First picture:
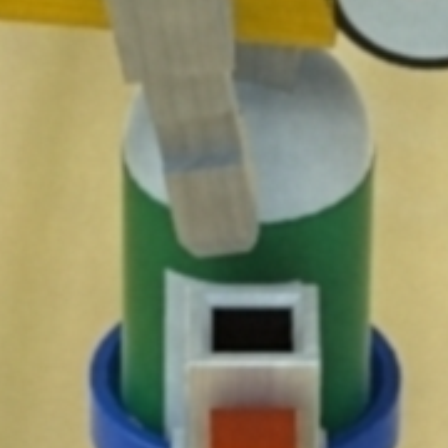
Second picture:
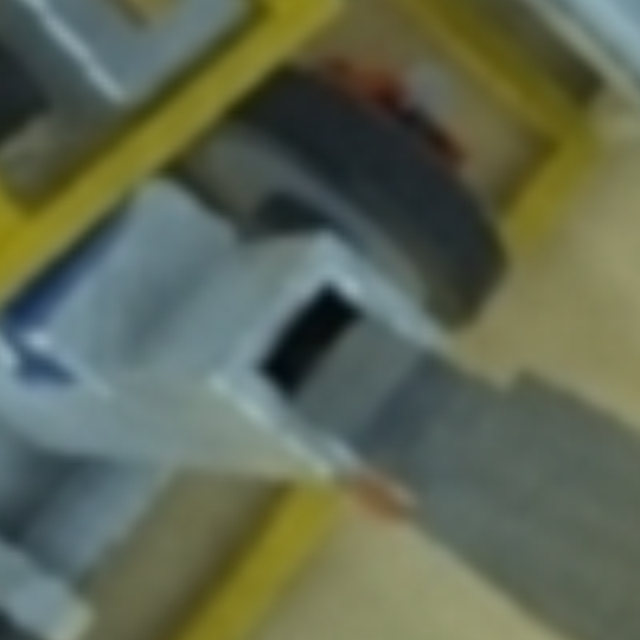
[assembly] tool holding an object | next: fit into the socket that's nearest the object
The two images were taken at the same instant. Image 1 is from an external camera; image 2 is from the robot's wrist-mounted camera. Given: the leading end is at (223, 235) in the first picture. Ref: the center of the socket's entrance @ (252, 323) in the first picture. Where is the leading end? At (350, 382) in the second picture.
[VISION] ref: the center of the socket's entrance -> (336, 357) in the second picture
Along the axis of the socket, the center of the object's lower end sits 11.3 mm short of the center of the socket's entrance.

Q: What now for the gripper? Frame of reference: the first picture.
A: Swing the object's tail end 10 degrees right and 9 degrees away from the camera, pivoting on its leading end. Move the object 3 mm right and 1 mm toward the camera. Then guide it straight in.
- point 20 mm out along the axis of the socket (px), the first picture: (254, 179)
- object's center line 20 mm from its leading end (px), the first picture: (194, 108)
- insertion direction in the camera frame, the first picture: [0.00, 0.76, 0.65]
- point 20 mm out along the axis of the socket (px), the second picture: (434, 357)
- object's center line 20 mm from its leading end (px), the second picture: (456, 450)
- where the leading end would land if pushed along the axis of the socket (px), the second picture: (298, 381)
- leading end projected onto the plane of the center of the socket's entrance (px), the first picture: (222, 316)
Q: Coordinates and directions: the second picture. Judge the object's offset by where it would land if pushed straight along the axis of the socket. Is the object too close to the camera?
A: Yes.
